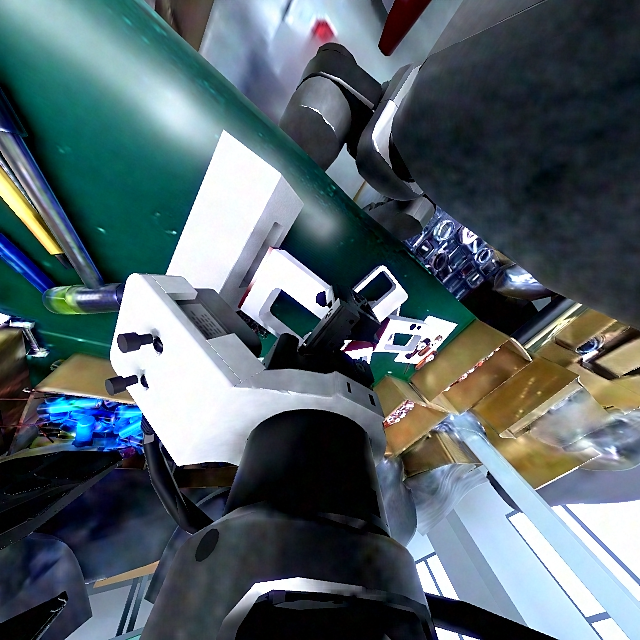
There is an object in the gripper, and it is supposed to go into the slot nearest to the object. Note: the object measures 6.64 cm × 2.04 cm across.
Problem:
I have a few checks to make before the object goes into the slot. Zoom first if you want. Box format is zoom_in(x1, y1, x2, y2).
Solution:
zoom_in(200, 190, 390, 380)
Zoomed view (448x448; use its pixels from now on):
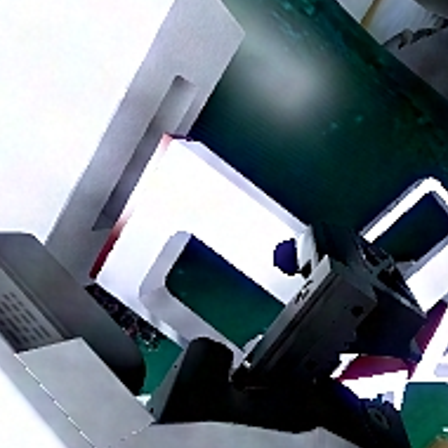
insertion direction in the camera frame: [-0.79, -0.61, 0.00]
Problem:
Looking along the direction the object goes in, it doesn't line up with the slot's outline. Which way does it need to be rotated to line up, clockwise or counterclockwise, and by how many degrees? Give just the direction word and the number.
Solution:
clockwise 4.5
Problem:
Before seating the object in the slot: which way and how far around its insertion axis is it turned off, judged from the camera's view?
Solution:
counterclockwise 4.5°
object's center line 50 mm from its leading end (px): [237, 286]
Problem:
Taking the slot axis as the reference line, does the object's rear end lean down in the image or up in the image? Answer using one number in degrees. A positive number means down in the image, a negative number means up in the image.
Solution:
1.0
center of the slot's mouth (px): [144, 159]
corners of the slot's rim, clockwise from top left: [176, 73], [199, 88], [119, 227], [89, 231]
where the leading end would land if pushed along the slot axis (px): [117, 191]
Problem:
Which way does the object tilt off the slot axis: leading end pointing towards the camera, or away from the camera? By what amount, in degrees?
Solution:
away, 0.7 degrees
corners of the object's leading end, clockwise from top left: [165, 132], [189, 136], [116, 265], [88, 275]
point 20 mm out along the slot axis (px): [184, 190]
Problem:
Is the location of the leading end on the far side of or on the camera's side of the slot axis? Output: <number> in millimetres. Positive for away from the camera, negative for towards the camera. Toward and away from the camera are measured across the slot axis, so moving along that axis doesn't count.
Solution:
-3.0
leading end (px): [137, 207]
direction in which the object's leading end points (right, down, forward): [-0.78, -0.62, 0.01]
